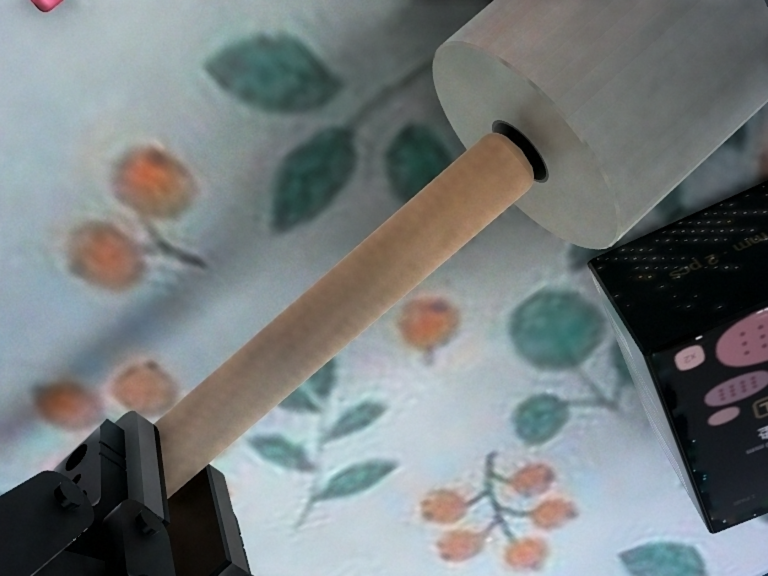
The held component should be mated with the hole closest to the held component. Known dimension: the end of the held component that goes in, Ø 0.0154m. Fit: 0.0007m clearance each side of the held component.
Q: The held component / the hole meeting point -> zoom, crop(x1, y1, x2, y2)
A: crop(340, 20, 620, 300)
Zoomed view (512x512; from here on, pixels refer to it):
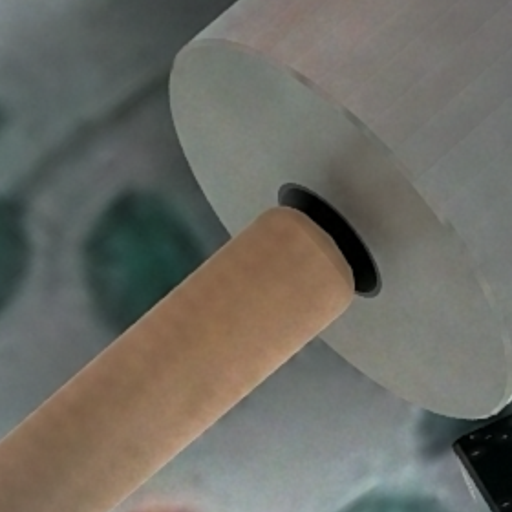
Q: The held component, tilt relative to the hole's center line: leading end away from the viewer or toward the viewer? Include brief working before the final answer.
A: If it were straight, the held component would be seen about 69° from end-on
It's seen about 84° from end-on
Its tail end leans 84 - 69 = 15° away from the viewer, so its leading end points toward the viewer
Final answer: toward
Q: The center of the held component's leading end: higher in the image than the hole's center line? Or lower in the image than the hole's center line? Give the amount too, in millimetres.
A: 0.2 mm higher
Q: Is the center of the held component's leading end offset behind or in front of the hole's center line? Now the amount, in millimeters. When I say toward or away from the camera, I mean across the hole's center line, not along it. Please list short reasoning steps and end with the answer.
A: Leading end at (331, 236), hole at (328, 241)
Gap along the axis ≈ 3.4 mm
Pushed straight in, it lands at (351, 218)
Its miss has a component of 32.1 px toward the viewer
Scale that way ≈ 3.02 px/mm
Offset = 32.1 / 3.02 = 10.6 mm
Final answer: 10.6 mm in front
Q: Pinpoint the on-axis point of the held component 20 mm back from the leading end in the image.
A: (204, 347)
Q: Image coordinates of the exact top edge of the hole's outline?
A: (284, 191)
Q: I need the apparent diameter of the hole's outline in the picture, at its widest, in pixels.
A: 132
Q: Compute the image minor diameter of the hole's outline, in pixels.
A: 48
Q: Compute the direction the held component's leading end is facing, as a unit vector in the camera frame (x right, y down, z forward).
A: [0.75, -0.65, -0.12]
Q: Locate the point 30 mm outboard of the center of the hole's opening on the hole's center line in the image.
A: (155, 394)
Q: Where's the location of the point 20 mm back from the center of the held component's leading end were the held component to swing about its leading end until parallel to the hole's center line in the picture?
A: (209, 344)
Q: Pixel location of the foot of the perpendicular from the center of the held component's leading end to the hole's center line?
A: (309, 258)
